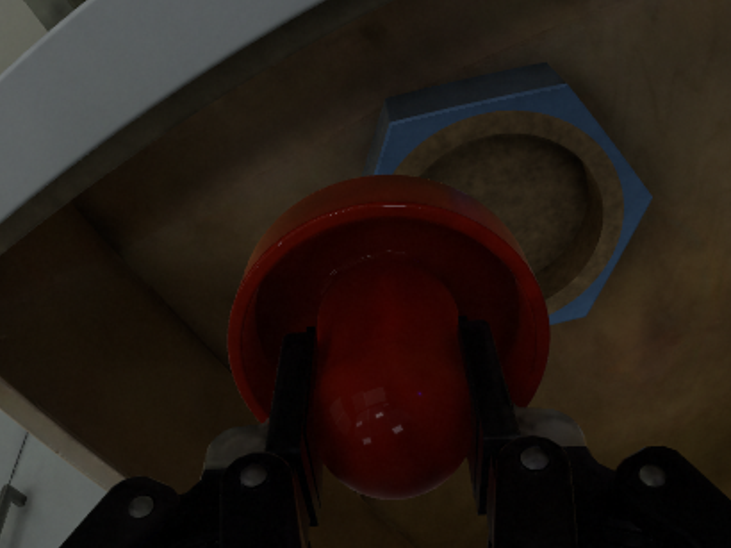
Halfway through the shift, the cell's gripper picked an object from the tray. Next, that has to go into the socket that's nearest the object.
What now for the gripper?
Tilt the object's rear end 10° further from the camera, pivoting on its leading end. Shift the object 39 mm to the right and 27 mm further from the camera. Then push it straight in.
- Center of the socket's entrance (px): [503, 231]
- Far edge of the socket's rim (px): [518, 310]
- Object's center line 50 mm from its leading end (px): [394, 449]
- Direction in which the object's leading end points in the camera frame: [-0.02, -0.52, 0.85]
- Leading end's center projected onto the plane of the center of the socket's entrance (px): [374, 195]
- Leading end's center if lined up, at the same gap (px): [549, 351]
